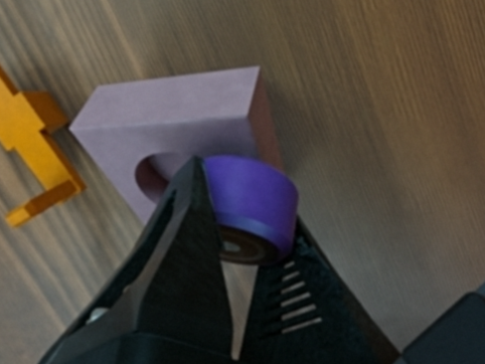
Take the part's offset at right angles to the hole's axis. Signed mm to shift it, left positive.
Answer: 22.4 mm

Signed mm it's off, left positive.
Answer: -22.4 mm

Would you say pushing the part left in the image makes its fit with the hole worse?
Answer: No

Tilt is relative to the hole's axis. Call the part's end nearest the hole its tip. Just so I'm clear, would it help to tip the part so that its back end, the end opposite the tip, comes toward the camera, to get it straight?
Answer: Yes

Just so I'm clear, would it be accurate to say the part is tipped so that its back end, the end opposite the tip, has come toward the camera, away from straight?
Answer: No

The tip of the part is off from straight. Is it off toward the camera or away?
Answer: toward

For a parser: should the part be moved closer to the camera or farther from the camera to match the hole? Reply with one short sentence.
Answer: It should be moved farther from the camera.

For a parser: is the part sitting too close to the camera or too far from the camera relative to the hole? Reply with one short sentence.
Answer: It is too close to the camera.

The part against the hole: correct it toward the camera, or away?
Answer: away
